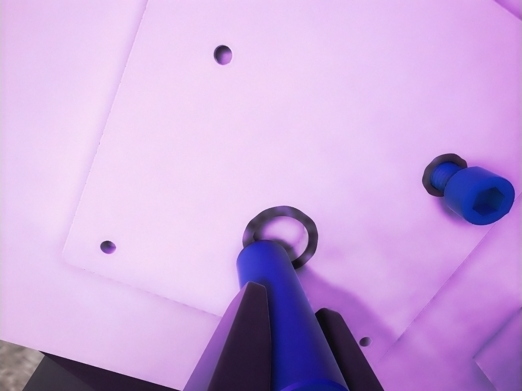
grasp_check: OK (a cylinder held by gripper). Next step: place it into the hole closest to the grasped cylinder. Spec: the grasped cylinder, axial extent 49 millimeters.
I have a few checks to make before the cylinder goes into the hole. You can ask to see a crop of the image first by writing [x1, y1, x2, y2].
[90, 91, 390, 391]
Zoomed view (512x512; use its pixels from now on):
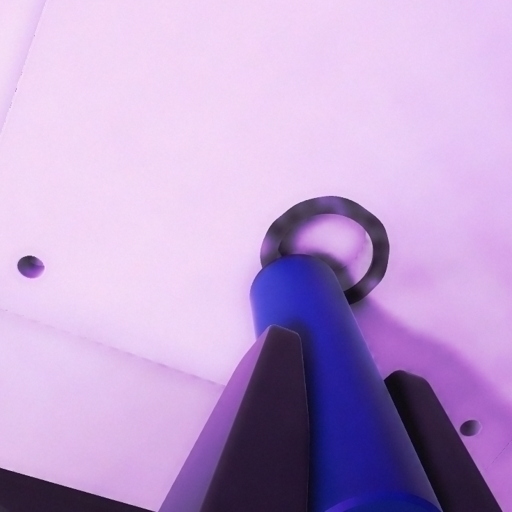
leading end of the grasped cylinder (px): (294, 293)
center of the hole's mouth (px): (325, 257)
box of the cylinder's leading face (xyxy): [249, 252, 338, 331]
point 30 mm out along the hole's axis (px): (352, 381)
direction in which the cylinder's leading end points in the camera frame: [-0.15, -0.32, 0.94]
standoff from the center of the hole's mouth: 1.6 mm
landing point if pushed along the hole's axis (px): (293, 287)
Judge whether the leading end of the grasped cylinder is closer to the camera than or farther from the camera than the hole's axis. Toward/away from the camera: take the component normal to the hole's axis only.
farther
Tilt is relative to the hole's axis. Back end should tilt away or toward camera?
away
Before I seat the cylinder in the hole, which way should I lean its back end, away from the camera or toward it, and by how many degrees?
Away from the camera, by 3 degrees.
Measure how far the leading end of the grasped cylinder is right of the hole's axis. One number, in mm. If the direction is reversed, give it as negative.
-6.3
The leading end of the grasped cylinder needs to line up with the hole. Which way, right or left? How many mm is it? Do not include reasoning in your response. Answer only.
6.3 mm right
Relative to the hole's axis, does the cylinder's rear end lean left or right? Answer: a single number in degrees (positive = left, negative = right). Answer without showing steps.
-6
